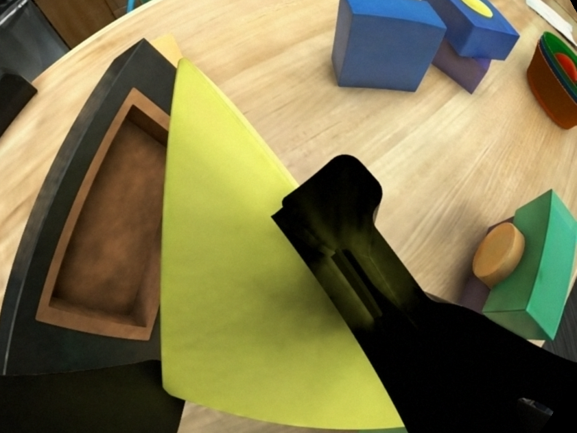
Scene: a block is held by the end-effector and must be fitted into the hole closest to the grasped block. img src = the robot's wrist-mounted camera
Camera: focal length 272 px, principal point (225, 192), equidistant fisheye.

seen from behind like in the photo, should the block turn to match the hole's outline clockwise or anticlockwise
clockwise

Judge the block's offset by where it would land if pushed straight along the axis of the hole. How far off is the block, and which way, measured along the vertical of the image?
0.7 mm toward the top

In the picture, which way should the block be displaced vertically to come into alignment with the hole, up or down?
Down

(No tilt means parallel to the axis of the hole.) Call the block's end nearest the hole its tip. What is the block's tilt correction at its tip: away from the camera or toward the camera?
The tip needs 27° away from the camera.

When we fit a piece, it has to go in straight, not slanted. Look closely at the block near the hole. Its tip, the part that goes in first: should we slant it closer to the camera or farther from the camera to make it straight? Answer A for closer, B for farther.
B

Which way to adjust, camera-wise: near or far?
Far.

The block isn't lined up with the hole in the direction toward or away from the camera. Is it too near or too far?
Too near

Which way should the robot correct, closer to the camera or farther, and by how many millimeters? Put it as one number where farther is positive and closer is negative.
+3.6 mm
